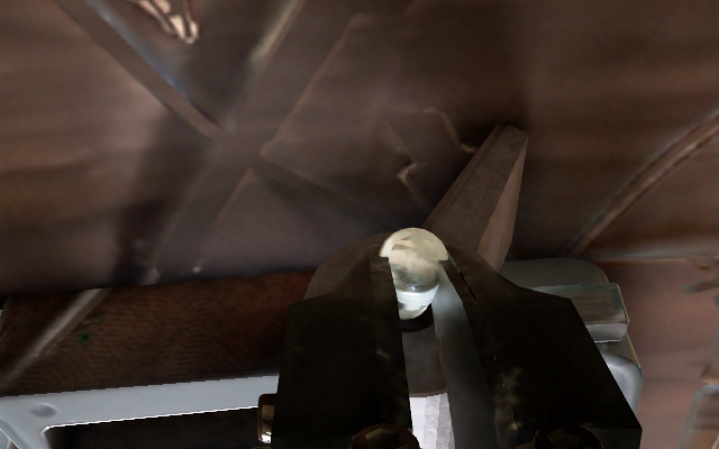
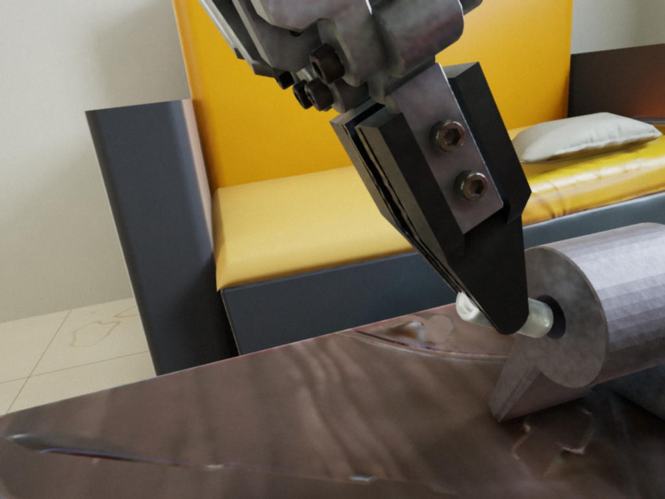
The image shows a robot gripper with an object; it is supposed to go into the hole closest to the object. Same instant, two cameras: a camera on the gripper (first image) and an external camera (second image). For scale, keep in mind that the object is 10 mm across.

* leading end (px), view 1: (403, 294)
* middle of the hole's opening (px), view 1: (407, 305)
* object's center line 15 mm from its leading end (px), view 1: (410, 272)
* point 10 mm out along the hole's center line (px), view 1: (408, 265)
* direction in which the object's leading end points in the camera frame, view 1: [-0.01, 0.29, 0.96]
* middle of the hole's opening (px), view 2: (549, 316)
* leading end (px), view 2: (541, 320)
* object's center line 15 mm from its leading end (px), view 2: (493, 306)
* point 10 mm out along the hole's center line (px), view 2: (514, 325)
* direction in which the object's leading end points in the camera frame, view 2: [0.90, 0.27, 0.33]
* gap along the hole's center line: 0.003 m
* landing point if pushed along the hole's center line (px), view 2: (551, 318)
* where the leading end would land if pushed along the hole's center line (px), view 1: (403, 305)
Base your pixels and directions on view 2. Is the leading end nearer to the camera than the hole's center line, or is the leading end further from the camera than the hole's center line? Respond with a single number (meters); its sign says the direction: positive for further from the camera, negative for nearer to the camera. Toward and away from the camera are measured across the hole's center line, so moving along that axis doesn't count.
0.000
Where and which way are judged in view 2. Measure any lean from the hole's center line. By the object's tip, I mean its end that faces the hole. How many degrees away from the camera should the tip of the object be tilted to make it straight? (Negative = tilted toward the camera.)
-16°
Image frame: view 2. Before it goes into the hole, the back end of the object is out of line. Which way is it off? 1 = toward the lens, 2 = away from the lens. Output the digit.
1
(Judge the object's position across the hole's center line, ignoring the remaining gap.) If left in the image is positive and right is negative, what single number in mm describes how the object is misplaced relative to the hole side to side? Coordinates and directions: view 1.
+1 mm
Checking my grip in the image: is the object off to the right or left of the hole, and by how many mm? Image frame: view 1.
Left, 1 mm
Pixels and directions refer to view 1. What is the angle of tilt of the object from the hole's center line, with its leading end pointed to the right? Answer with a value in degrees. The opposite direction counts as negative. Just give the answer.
-3
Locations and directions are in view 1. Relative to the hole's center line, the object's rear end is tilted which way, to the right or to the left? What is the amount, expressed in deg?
3° right
